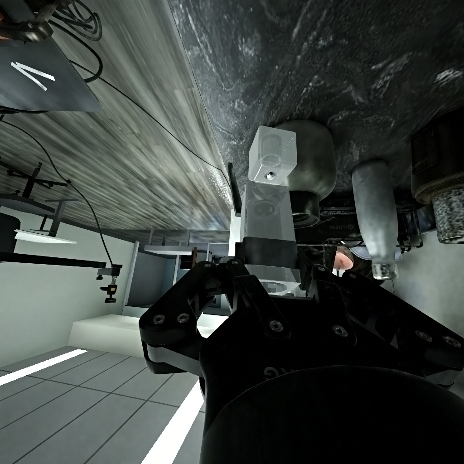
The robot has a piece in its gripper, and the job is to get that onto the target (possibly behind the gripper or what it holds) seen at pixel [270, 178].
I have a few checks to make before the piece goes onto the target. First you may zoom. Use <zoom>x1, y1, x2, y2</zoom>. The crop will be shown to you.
<zoom>210, 130, 310, 230</zoom>
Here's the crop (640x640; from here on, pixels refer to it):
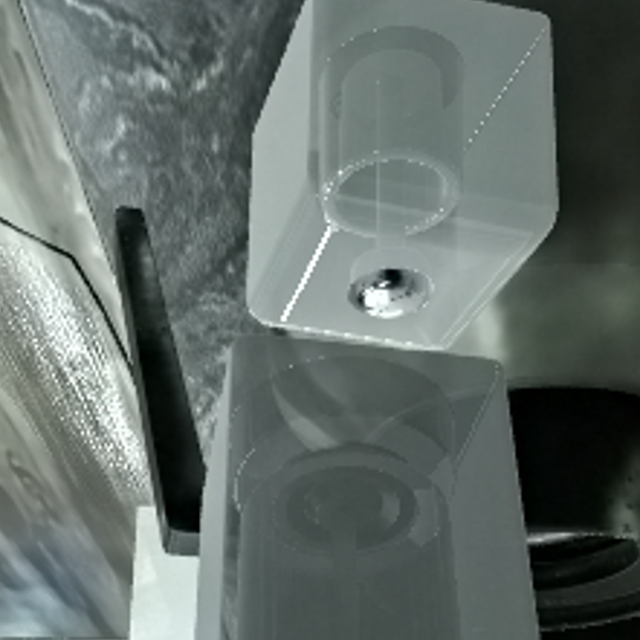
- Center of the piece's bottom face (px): (340, 436)
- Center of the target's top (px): (390, 306)
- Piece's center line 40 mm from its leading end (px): (345, 616)
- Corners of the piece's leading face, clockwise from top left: (233, 327), (509, 357), (428, 526), (200, 503)
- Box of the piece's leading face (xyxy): [200, 327, 509, 526]
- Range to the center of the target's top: 23.4 cm
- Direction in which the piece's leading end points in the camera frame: [0.07, -0.85, 0.52]
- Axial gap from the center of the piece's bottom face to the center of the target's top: 28 mm
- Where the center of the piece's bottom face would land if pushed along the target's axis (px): (342, 302)
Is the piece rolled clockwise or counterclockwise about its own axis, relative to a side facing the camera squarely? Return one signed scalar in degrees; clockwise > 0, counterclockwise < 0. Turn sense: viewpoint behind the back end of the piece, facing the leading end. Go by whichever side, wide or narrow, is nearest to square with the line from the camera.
14
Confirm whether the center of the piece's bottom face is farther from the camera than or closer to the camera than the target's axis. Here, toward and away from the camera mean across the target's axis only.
Closer
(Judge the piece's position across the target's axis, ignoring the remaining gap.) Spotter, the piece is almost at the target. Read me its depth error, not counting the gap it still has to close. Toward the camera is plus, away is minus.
+2 mm
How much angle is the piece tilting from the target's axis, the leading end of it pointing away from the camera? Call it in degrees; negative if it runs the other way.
16
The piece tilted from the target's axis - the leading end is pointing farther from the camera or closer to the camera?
Farther
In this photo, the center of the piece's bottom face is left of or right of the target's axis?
Left
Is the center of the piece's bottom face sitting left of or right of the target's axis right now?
Left
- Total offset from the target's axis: 9 mm
